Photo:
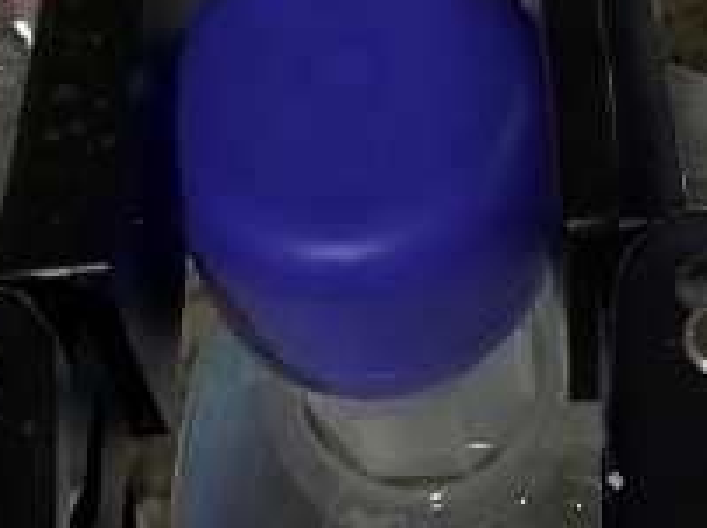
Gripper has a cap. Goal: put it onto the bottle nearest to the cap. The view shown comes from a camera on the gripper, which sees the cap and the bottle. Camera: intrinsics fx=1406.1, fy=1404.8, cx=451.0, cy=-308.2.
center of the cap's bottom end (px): (379, 210)
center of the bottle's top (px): (403, 285)
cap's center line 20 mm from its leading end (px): (347, 76)
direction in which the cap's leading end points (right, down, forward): [0.08, 0.73, 0.68]
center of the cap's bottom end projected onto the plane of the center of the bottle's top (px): (402, 303)

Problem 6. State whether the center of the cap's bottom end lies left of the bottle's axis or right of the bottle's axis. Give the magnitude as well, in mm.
left, 0.5 mm

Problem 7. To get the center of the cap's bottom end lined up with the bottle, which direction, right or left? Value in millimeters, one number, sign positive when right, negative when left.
0.5

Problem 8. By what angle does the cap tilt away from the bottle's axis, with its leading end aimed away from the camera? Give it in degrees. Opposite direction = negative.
-3

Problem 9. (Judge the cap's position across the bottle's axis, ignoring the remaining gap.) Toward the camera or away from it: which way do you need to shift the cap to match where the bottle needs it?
Away
